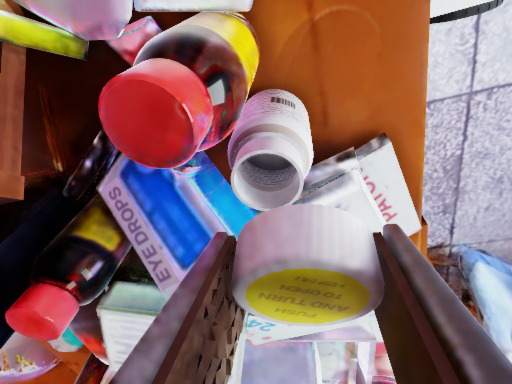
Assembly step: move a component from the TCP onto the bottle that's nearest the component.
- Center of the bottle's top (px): (266, 182)
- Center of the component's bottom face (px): (303, 248)
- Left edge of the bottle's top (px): (230, 181)
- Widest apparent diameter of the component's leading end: 136 px
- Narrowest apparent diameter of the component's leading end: 77 px
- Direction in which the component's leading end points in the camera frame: [0.07, -0.71, 0.70]
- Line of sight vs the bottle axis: 33 deg
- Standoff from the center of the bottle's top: 45.0 mm
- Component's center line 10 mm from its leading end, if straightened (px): (304, 276)
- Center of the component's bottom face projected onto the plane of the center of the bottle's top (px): (299, 168)

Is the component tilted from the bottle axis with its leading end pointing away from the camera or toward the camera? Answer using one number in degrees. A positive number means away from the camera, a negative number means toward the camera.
-11

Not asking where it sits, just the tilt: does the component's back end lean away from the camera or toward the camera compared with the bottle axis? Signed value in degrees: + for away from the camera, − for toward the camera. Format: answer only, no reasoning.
+11

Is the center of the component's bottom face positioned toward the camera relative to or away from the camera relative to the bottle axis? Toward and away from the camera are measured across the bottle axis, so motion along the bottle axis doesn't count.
Toward
